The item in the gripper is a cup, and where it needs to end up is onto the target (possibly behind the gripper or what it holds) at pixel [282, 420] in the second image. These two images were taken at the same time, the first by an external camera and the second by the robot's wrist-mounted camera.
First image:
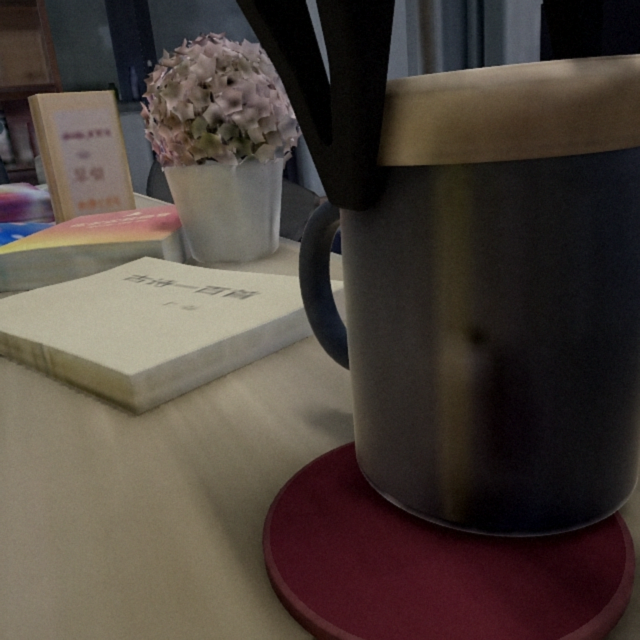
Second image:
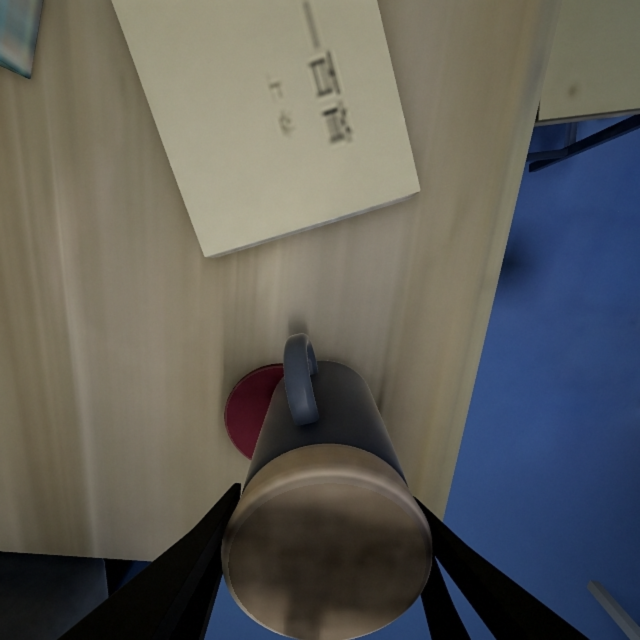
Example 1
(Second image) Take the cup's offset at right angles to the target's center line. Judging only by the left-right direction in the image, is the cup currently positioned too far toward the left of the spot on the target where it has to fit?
No

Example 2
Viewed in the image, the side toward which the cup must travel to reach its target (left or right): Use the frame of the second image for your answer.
Left

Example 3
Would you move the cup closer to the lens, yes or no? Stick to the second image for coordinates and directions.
No
